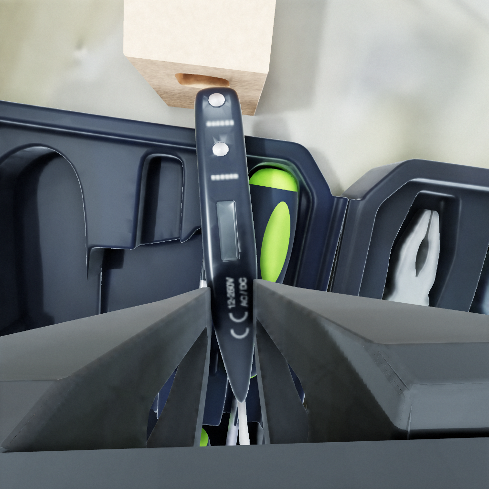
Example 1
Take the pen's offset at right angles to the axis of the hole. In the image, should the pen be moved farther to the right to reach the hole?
No

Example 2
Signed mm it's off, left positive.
-4.3 mm

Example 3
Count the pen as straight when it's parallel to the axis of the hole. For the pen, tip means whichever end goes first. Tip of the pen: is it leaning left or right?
Left.

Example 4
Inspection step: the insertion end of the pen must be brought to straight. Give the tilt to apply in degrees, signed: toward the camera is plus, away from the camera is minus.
8°

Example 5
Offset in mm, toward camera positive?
4.7 mm

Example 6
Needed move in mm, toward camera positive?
-4.7 mm
